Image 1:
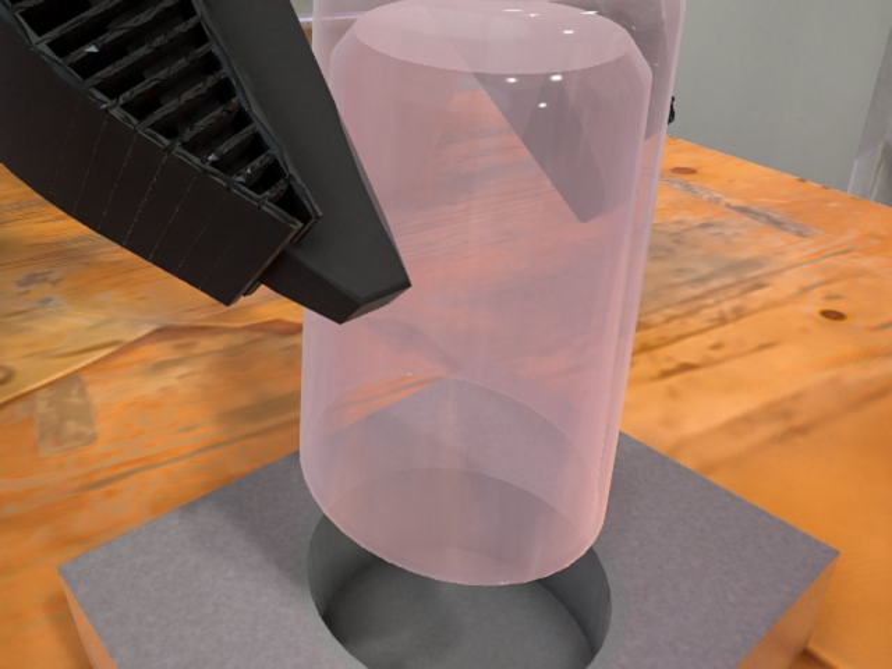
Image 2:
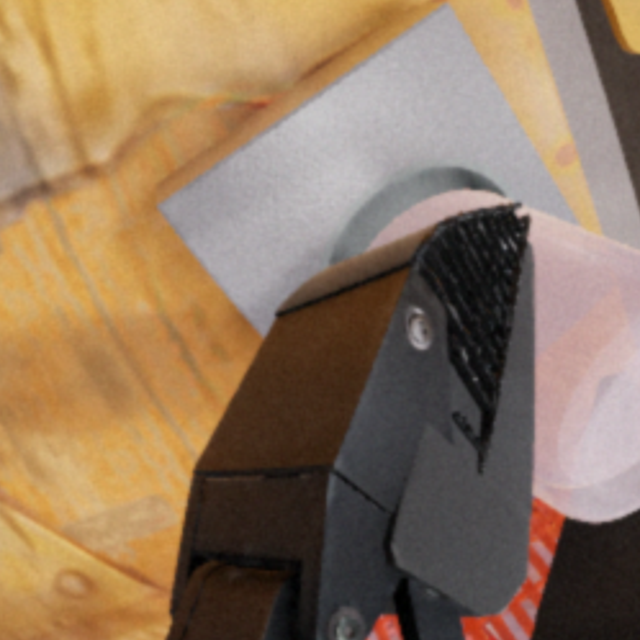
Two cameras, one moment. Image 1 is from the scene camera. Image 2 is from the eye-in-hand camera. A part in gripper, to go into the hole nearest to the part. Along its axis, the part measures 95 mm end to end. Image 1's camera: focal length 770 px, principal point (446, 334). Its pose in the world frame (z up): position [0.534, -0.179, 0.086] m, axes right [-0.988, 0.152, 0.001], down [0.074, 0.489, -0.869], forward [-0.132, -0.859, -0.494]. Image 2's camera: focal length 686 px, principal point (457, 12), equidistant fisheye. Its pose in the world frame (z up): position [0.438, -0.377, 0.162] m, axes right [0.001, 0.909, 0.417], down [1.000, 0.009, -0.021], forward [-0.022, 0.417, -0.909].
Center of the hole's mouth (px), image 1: (454, 565)
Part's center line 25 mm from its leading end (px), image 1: (458, 364)
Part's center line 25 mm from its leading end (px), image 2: (487, 313)
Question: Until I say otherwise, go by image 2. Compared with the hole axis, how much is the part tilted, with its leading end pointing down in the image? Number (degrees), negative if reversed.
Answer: 3
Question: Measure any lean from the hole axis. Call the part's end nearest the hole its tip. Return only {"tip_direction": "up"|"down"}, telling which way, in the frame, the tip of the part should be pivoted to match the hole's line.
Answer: {"tip_direction": "up"}
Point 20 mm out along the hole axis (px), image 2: (451, 280)
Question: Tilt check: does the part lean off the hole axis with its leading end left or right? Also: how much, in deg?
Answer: 4° left
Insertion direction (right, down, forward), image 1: [0.00, 0.87, 0.49]
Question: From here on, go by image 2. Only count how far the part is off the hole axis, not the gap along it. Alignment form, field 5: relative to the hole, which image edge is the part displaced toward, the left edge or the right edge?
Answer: Left edge
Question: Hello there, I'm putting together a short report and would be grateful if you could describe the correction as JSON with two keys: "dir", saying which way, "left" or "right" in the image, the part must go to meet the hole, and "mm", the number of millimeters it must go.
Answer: {"dir": "right", "mm": 4.2}
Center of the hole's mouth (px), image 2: (426, 260)
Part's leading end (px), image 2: (444, 288)
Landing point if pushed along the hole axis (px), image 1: (449, 551)
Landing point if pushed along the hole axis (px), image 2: (414, 263)
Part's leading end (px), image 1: (449, 464)
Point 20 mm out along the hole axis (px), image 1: (455, 494)
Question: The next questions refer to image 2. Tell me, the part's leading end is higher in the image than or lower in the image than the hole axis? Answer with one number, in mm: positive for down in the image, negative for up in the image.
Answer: 0.4
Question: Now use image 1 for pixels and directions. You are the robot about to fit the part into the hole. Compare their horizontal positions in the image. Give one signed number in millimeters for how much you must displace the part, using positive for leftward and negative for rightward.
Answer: -1.1 mm
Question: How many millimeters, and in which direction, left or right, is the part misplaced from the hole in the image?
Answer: 1.1 mm, left
